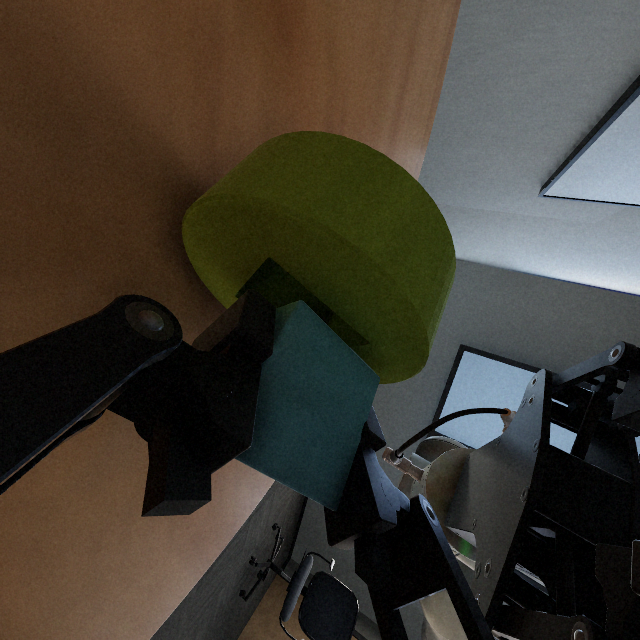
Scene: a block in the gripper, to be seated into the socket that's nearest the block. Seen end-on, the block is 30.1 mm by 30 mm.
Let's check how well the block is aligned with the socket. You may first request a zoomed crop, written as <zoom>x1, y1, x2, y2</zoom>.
<zoom>200, 160, 580, 540</zoom>
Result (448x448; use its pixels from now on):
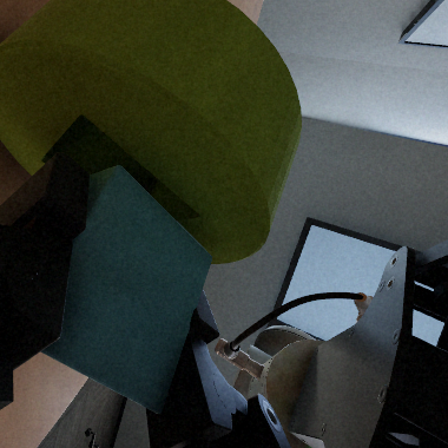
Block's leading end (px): [124, 221]
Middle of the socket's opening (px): [111, 185]
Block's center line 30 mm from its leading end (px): [52, 357]
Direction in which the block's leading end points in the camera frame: [0.40, -0.76, 0.52]
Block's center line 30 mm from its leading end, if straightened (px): [47, 353]
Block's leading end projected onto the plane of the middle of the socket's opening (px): [135, 203]

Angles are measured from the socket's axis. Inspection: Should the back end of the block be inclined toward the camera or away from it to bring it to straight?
The back end should be inclined 5° away from the camera.

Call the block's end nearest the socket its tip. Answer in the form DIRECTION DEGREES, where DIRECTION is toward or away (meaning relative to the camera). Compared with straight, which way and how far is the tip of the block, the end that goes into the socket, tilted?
away 5

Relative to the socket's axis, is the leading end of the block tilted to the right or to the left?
Left

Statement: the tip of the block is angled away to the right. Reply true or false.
false

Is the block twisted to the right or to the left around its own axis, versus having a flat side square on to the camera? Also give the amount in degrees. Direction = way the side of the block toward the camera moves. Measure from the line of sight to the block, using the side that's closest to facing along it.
Right, 30°

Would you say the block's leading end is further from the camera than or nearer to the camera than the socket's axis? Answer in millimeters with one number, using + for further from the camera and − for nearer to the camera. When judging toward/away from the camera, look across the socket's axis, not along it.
+2

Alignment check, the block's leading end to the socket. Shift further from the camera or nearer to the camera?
Nearer

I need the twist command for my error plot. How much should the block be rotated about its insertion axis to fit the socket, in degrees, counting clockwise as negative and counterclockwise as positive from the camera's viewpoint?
9°
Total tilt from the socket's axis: 6°
